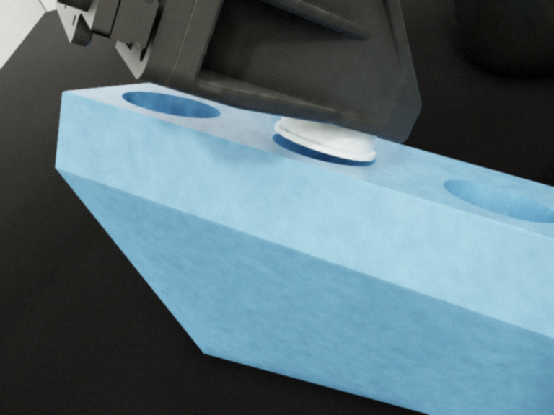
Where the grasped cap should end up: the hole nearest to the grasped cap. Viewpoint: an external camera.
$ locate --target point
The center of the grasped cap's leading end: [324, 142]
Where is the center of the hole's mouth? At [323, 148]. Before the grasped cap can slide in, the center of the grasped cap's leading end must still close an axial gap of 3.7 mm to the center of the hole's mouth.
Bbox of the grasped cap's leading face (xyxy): [274, 125, 373, 161]
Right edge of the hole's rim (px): [375, 161]
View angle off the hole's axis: 78°
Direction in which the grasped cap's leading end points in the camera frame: [-0.28, 0.91, 0.30]
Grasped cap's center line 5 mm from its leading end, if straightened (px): [328, 127]
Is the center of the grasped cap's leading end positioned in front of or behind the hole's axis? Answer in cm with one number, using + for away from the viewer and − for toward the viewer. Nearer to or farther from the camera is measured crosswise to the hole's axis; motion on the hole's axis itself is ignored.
-0.87
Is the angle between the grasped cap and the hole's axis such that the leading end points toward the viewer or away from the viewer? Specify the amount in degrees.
Toward, 2°
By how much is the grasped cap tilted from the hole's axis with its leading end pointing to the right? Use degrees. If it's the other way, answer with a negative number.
-4
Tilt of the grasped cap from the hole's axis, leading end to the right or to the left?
Left
